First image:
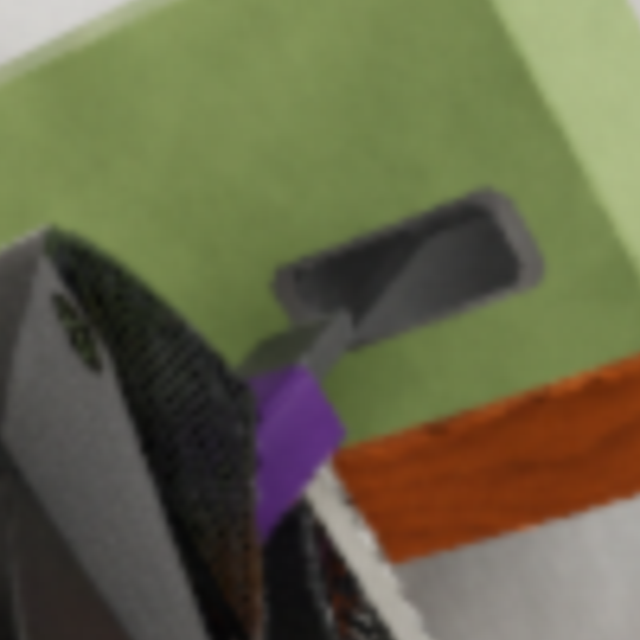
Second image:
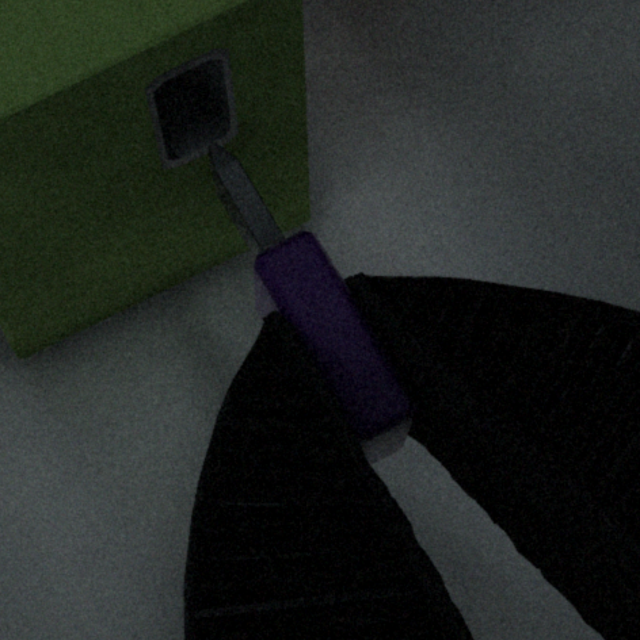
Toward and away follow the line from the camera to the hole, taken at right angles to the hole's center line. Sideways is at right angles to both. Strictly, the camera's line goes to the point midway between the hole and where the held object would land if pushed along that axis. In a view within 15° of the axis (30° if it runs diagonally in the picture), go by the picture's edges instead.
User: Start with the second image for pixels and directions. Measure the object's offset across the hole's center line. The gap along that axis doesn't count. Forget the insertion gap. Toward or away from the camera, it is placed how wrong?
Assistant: Too far away from the camera
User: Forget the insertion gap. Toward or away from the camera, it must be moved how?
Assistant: Toward the camera
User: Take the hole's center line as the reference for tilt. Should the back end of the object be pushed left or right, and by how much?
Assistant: Left, 2°
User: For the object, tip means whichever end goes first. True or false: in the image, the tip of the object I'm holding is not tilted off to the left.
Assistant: False
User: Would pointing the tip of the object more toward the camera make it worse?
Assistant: Yes
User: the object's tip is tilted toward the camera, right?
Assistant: yes
